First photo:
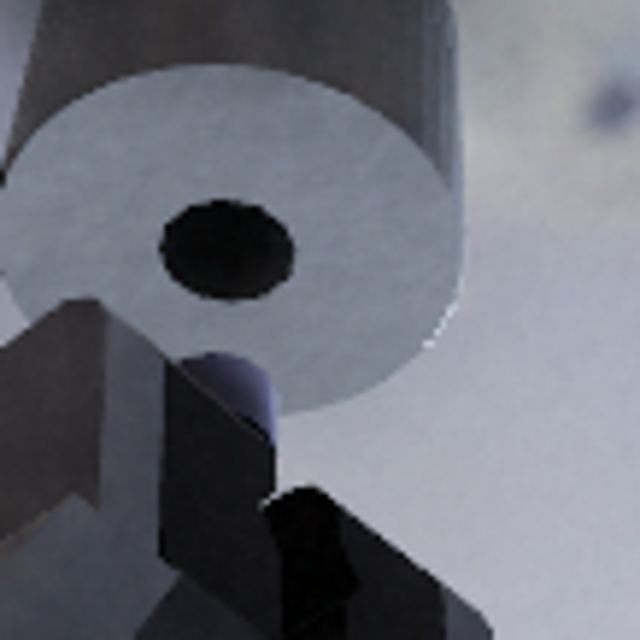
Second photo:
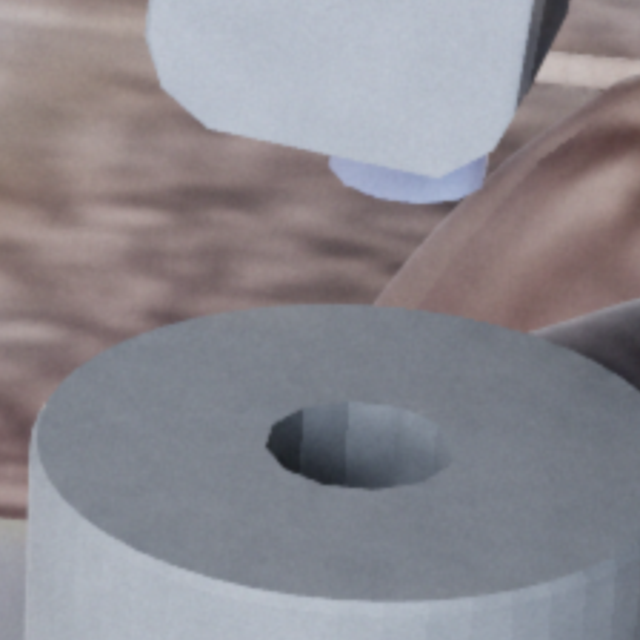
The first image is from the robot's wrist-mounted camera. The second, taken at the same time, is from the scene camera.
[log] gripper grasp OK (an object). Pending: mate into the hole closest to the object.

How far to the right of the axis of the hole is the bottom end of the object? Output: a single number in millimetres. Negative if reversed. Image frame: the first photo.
0

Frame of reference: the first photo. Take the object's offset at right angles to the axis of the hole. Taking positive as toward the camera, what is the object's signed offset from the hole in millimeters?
+2 mm

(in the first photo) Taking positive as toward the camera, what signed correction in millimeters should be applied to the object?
-2 mm
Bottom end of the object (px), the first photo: (216, 397)
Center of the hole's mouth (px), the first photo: (227, 251)
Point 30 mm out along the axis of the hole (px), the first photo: (192, 604)
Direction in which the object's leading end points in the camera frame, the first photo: [0.04, -0.50, 0.87]
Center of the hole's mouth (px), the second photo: (361, 445)
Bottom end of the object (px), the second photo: (407, 168)
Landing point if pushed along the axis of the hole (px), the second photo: (391, 440)
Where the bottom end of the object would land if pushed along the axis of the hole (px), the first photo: (232, 234)

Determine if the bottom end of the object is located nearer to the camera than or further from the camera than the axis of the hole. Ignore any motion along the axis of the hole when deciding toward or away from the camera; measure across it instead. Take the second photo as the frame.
Further

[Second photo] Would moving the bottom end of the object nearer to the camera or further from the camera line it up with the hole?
Nearer
